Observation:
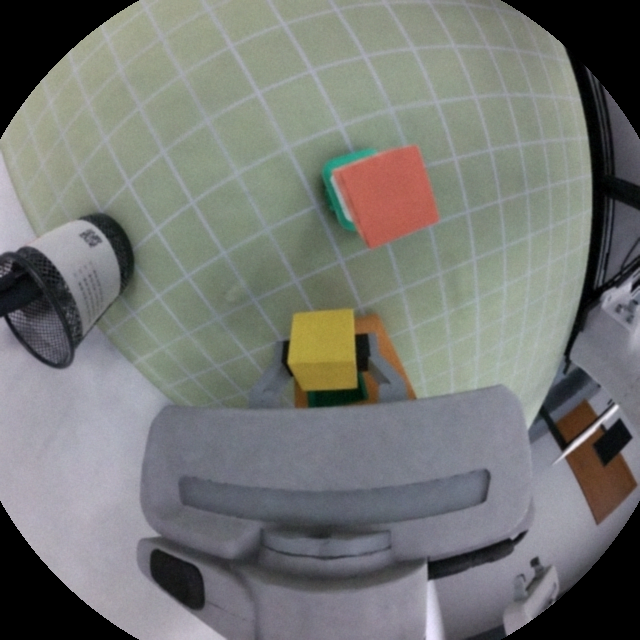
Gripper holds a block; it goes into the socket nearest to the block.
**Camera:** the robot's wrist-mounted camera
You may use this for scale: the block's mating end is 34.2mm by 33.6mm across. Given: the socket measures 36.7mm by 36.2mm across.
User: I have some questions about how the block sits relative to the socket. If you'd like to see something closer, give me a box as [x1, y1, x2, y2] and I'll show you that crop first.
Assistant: [260, 290, 410, 440]
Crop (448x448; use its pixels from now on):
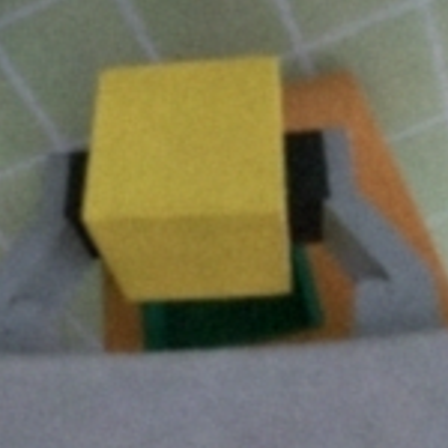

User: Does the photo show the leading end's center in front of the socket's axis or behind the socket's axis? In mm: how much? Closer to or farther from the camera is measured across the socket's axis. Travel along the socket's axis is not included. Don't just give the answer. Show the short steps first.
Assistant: Leading end at (208, 227), socket at (223, 279)
Gap along the axis ≈ 17.9 mm
Pushed straight in, it lands at (223, 279)
Its miss has a component of 0.2 px away from the viewer
Scale that way ≈ 3.29 px/mm
Offset = 0.2 / 3.29 = 0.1 mm
Final answer: behind, 0.1 mm

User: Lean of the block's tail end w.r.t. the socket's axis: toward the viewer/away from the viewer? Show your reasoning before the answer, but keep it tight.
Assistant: If it were straight, the block would be seen about 45° from end-on
It's seen about 28° from end-on
Its tail end leans 45 - 28 = 17° toward the viewer, so its leading end points away from the viewer
Final answer: toward

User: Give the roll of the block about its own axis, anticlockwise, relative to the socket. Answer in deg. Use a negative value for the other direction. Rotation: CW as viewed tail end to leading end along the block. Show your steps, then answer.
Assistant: Across its leading end, its midline runs from (130, 230) to (288, 222)
Matched to the socket, that would run from (130, 242) to (286, 210)
So it's rolled about 10° clockwise
Final answer: -10

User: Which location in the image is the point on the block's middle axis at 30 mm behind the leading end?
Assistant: (189, 150)

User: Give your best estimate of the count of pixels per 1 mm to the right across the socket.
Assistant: 4.4

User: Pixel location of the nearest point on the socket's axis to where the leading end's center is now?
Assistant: (209, 227)
